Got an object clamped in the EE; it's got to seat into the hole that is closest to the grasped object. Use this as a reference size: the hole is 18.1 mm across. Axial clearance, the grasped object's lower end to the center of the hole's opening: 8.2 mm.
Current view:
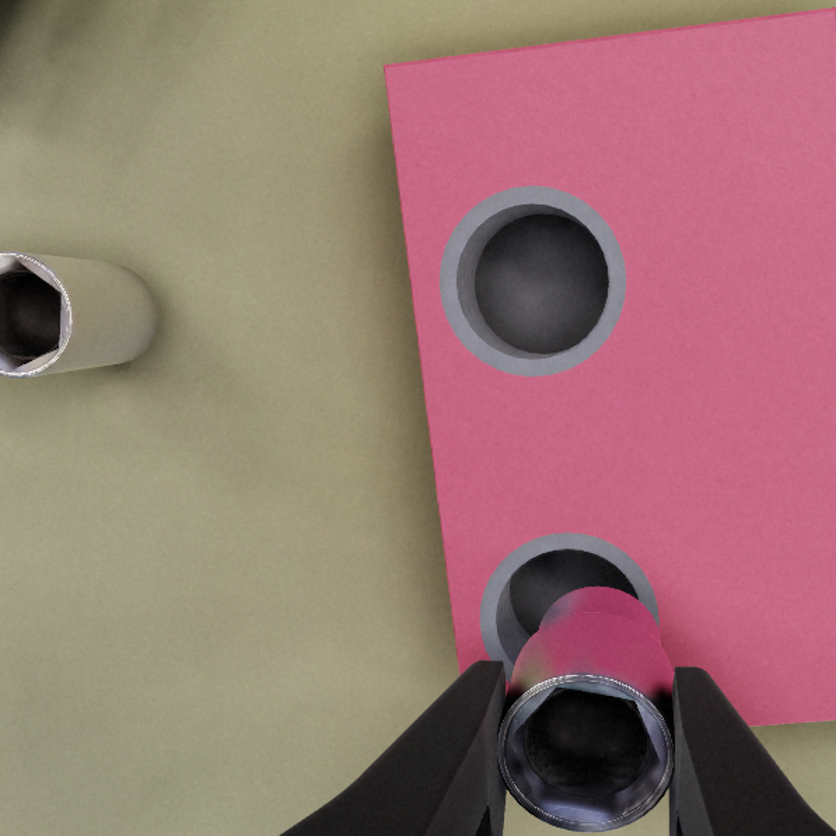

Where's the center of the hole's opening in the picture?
(568, 620)
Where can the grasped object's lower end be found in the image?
(599, 642)
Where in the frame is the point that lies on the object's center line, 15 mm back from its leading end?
(591, 705)
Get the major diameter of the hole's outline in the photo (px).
147
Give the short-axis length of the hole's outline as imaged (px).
140
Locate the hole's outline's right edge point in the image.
(641, 633)
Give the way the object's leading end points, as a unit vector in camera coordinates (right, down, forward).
[0.09, -0.31, 0.95]
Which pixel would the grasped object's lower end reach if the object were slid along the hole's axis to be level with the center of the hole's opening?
(601, 622)
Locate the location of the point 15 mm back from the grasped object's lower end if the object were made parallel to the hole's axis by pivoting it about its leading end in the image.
(593, 684)
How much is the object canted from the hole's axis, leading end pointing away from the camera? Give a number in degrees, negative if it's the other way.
-9
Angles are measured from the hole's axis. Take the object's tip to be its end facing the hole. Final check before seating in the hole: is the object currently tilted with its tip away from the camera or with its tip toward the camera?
It is tilted with its tip 9° toward the camera.
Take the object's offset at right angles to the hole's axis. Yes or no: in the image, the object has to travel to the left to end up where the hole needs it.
Yes
